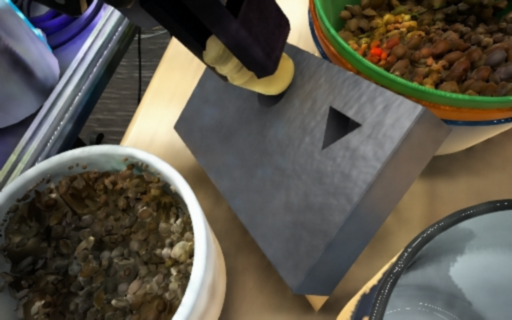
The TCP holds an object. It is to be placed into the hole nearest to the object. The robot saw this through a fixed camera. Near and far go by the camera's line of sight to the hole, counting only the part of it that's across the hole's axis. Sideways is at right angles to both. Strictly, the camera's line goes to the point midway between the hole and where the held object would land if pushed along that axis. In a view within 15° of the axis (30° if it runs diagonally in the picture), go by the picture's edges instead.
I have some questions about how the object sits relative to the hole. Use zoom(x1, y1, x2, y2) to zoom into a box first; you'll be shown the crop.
zoom(190, 0, 340, 150)
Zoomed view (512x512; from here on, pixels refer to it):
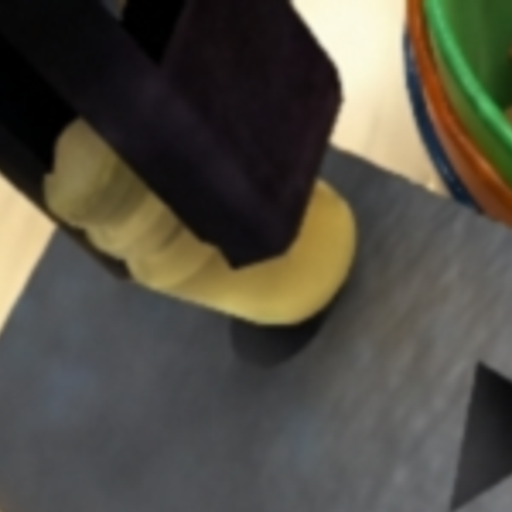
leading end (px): (310, 260)
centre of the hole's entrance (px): (287, 290)
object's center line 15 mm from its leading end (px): (196, 214)
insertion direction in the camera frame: [0.72, 0.28, 0.64]
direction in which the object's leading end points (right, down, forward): [0.73, 0.13, 0.67]
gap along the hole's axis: 0.003 m
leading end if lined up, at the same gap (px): (270, 280)
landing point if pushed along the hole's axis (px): (326, 270)
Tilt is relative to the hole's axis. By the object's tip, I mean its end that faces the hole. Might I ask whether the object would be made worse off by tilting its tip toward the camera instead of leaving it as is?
No
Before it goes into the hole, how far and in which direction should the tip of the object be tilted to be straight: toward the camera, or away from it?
5° toward the camera
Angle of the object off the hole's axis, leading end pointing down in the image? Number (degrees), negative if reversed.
-7
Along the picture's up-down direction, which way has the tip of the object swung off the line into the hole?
Upward
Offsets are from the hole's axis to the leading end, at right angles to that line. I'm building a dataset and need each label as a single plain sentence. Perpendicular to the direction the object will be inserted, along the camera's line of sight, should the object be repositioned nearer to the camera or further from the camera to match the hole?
It should be repositioned further from the camera.
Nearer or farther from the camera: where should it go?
farther
